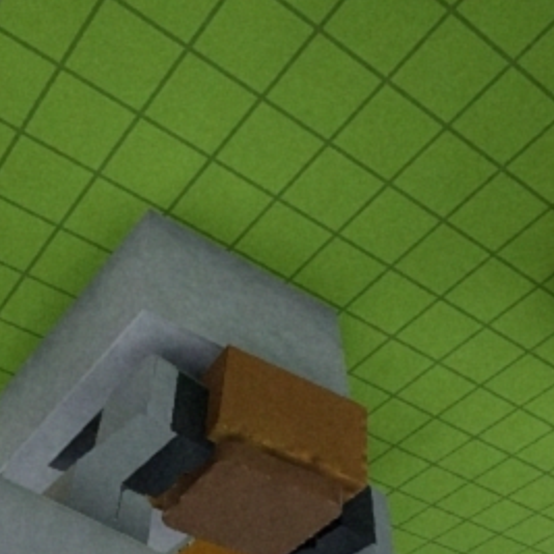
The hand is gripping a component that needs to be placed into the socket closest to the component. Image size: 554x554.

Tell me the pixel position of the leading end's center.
(259, 417)
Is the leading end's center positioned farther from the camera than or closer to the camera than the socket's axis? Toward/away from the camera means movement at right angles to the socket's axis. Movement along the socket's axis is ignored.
closer
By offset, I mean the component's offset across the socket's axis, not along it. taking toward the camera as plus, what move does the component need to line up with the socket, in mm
-17.4 mm
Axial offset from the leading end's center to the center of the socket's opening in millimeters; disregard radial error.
3.9 mm
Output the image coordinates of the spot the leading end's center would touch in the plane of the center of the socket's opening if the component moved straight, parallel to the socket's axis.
(258, 403)
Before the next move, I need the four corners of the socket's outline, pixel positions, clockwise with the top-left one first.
(124, 385), (257, 441), (173, 510), (46, 466)
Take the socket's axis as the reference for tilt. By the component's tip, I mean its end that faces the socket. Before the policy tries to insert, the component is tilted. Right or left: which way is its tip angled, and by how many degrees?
Right, 7 degrees
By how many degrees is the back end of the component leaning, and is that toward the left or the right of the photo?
7°, toward the left.
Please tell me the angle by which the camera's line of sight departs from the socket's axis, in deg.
54°
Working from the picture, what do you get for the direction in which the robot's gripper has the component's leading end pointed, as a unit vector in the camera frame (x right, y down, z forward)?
[0.08, -0.76, 0.65]
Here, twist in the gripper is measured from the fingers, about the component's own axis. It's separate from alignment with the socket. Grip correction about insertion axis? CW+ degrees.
+10°
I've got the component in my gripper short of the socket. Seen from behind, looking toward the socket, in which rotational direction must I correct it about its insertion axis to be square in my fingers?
Clockwise
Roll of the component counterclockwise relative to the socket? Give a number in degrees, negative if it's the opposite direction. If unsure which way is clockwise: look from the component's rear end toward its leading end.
7
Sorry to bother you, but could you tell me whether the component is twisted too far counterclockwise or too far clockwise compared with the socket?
Counterclockwise
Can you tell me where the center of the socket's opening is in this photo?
(151, 453)
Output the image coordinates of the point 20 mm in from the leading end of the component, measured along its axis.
(251, 499)
